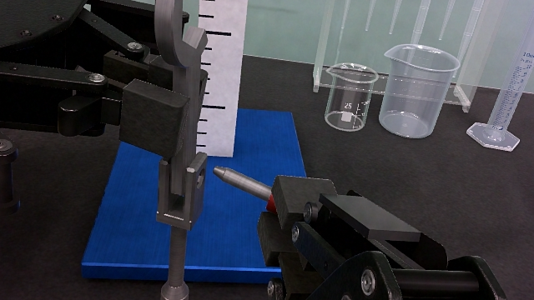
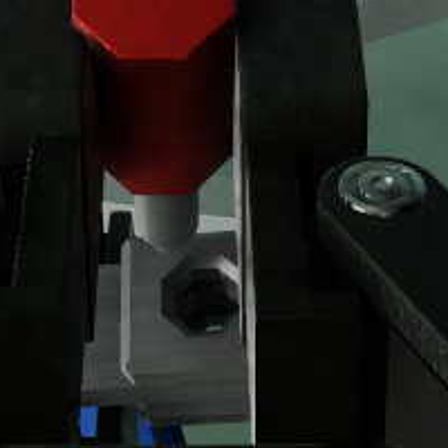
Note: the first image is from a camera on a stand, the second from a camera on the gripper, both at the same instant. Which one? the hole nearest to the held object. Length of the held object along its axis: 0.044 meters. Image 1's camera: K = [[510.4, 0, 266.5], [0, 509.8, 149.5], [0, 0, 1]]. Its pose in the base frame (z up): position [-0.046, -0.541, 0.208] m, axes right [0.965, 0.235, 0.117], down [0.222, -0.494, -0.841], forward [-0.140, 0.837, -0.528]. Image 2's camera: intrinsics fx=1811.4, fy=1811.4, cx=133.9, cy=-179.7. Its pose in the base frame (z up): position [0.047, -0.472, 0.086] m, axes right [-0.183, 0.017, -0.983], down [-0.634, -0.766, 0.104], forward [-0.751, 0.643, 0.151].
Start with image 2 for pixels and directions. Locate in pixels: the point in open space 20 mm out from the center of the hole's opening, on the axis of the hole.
(169, 179)
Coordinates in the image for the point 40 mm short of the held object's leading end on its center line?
(155, 12)
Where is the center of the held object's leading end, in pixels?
(168, 238)
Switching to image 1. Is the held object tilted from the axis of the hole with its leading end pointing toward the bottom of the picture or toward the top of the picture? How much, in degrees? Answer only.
Up, 8.9°
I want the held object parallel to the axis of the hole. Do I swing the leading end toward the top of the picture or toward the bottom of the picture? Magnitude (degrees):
Down, 8.9°
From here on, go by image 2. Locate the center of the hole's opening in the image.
(203, 295)
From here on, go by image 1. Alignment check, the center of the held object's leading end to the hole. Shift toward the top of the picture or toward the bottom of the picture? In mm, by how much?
Down, 4 mm
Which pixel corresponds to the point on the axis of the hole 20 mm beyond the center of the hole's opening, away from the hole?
(257, 194)
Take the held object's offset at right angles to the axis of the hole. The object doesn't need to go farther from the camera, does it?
No, it doesn't.
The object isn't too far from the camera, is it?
Yes, it is.
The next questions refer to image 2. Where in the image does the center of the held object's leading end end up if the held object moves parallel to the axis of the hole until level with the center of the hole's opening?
(174, 256)
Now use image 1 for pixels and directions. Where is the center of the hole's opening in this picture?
(200, 178)
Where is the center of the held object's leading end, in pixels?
(214, 169)
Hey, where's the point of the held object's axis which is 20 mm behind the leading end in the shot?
(267, 193)
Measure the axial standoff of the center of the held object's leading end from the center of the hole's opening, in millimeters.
3 mm
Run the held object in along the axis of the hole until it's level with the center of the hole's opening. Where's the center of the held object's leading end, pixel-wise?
(204, 166)
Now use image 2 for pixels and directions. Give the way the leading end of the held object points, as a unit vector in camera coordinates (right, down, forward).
[0.04, 0.55, 0.84]
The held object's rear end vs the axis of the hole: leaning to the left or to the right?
Right
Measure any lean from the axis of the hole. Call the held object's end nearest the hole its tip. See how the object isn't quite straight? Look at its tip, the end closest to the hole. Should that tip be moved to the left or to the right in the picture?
Right
